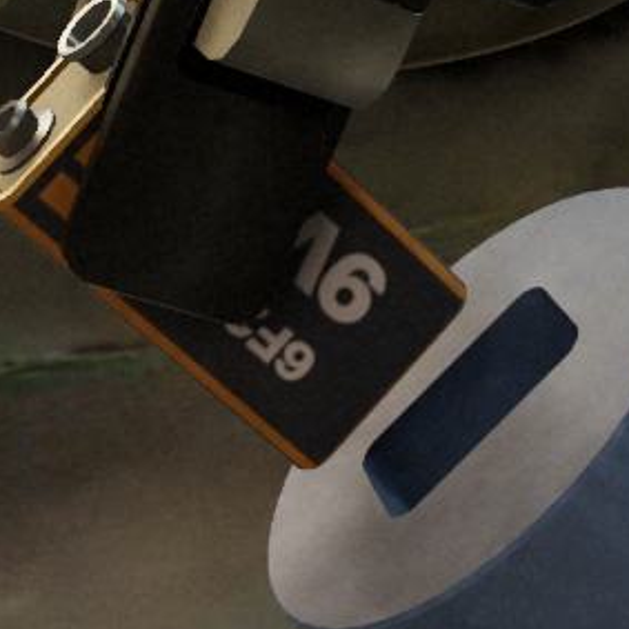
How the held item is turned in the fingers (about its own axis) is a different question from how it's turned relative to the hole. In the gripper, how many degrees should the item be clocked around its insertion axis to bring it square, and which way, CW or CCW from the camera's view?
8° CW
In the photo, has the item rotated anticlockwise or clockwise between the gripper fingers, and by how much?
It has rotated 8° anticlockwise between the fingers.
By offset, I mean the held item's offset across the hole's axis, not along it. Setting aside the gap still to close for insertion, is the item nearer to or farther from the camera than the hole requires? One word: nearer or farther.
farther
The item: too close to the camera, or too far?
Too far
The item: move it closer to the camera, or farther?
Closer
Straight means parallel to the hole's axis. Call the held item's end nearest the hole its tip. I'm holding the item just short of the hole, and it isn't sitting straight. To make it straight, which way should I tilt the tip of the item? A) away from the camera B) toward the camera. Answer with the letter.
B
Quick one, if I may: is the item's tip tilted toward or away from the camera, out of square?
Away
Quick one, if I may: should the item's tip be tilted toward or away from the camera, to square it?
Toward
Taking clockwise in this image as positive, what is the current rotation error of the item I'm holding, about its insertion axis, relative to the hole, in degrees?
-7°
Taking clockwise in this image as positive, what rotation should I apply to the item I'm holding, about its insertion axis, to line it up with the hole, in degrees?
+7°
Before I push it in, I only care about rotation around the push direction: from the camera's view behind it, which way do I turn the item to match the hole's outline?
Clockwise
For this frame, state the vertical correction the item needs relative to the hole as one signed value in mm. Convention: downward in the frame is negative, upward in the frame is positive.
+4.4 mm
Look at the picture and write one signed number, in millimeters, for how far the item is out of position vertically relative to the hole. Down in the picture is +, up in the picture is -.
+4.4 mm
